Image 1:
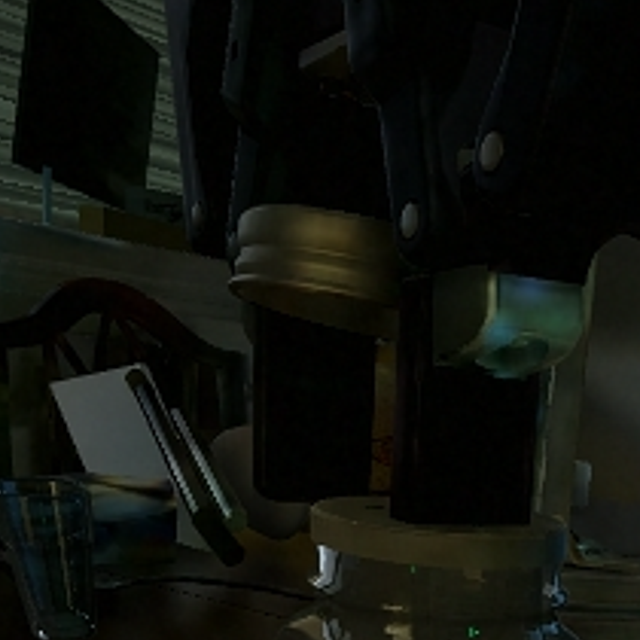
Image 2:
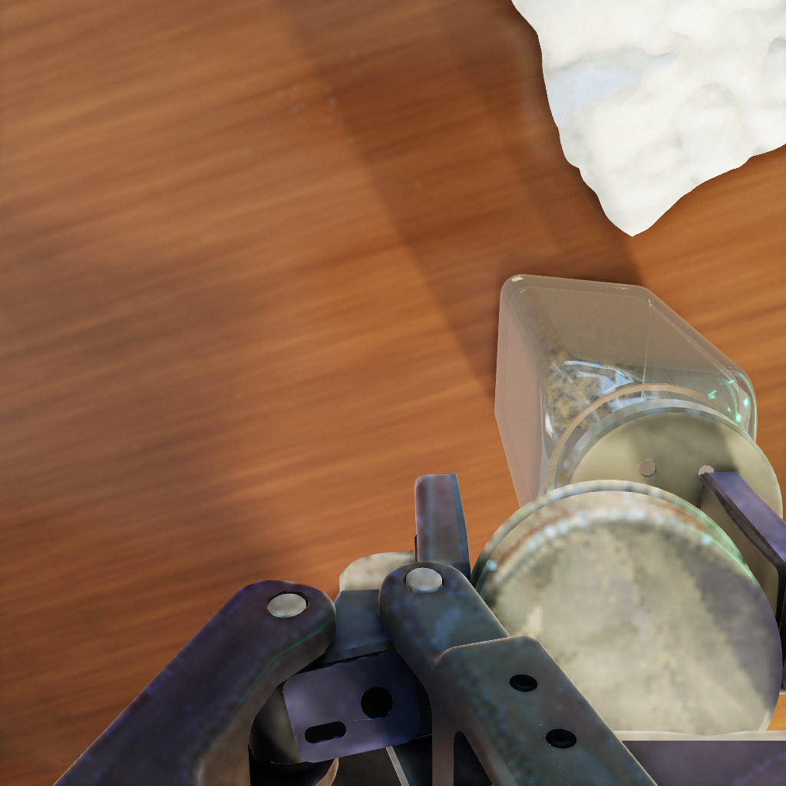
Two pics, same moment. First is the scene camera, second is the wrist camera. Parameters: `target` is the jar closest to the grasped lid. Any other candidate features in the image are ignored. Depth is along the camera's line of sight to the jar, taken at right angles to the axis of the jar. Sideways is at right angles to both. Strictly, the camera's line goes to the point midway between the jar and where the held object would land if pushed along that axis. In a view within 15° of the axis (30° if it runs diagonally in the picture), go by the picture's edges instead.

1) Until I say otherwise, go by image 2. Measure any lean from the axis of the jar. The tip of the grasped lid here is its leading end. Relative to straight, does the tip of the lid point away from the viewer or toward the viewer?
away

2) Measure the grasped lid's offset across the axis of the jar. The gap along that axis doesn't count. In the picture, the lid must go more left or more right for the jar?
More right
